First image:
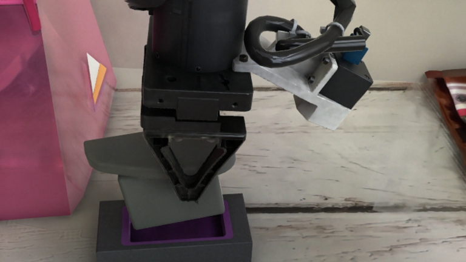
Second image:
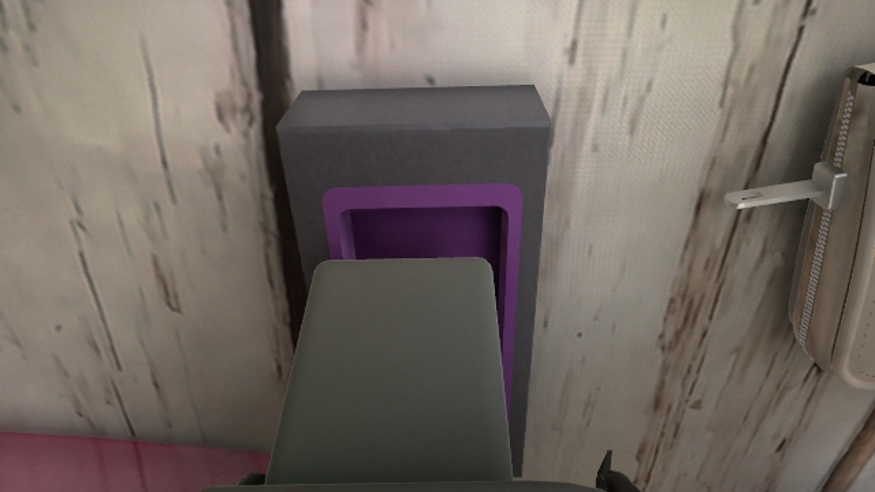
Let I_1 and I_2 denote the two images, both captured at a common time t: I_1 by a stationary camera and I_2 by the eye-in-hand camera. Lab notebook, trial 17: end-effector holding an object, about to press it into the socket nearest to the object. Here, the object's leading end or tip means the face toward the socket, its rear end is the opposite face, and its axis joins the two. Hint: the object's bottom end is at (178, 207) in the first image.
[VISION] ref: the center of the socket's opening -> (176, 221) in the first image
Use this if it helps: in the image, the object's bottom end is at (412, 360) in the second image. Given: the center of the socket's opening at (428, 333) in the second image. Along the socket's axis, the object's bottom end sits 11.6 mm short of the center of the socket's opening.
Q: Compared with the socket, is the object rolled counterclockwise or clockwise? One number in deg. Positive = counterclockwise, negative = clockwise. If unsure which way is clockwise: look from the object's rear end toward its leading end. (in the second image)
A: 0
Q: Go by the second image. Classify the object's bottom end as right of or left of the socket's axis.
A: Left
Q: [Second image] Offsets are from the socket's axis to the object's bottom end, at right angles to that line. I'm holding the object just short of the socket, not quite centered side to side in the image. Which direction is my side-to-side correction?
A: Rightward.
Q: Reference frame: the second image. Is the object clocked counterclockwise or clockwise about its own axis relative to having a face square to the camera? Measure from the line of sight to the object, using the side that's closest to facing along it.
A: Counterclockwise
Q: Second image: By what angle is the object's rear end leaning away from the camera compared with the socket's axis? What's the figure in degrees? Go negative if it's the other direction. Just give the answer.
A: 10
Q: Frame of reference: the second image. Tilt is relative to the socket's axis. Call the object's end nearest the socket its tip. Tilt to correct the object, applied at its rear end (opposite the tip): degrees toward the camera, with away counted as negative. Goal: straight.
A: 10°
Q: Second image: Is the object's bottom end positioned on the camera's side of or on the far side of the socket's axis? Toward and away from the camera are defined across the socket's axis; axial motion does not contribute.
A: Camera's side
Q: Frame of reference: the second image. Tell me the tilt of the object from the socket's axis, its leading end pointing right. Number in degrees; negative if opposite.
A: -1
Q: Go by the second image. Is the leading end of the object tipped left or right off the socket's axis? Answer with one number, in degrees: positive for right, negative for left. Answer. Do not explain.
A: -1
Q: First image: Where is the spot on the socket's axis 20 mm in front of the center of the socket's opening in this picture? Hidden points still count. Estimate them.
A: (176, 202)
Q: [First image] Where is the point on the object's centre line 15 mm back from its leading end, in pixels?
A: (175, 193)
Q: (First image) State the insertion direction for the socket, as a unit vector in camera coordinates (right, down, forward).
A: [-0.04, 0.81, 0.58]
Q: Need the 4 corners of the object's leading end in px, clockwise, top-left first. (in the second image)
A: (316, 255), (489, 252), (481, 433), (359, 435)
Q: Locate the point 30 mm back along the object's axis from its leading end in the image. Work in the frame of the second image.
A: (407, 484)
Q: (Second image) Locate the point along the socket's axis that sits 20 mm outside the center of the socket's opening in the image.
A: (426, 392)
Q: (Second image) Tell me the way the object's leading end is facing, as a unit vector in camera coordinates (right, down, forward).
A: [0.00, -0.67, 0.74]
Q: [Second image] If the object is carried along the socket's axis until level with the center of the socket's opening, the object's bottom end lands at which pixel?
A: (414, 328)
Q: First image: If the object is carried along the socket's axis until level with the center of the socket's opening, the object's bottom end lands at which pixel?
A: (179, 218)
